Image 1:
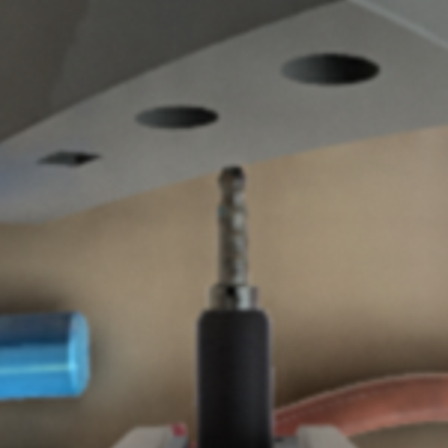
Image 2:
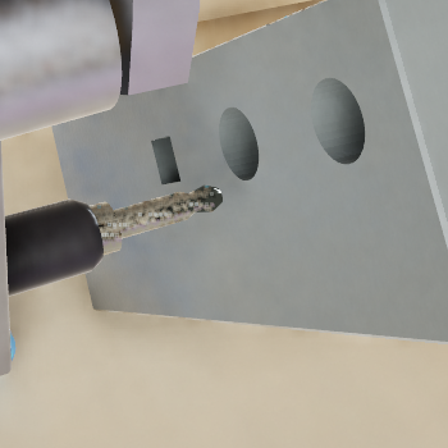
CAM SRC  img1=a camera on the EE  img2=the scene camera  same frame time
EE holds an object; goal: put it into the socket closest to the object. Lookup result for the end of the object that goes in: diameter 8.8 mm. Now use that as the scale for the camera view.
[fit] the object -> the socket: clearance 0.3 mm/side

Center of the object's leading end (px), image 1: (232, 166)
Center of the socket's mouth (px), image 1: (176, 117)
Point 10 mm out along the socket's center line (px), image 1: (177, 199)
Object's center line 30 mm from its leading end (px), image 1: (234, 416)
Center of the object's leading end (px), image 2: (220, 194)
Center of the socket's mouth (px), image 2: (238, 143)
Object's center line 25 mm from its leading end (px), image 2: (29, 249)
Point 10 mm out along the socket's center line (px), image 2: (167, 159)
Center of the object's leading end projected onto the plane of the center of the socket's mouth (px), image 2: (261, 185)
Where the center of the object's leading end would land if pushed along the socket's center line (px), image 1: (231, 120)
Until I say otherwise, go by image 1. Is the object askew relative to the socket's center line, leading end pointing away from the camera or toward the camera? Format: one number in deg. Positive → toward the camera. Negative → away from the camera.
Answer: 4
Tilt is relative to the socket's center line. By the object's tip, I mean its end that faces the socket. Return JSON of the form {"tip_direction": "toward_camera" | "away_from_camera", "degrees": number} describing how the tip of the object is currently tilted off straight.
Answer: {"tip_direction": "toward_camera", "degrees": 4}
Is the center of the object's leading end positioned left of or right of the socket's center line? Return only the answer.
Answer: Right
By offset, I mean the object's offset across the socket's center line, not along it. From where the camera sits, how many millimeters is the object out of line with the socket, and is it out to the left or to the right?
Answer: 6 mm, to the right
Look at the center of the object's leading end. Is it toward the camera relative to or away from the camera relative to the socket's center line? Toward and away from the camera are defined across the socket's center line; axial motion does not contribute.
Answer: Away
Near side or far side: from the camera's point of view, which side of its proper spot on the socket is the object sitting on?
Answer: Far side
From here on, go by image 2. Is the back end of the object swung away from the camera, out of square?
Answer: Yes
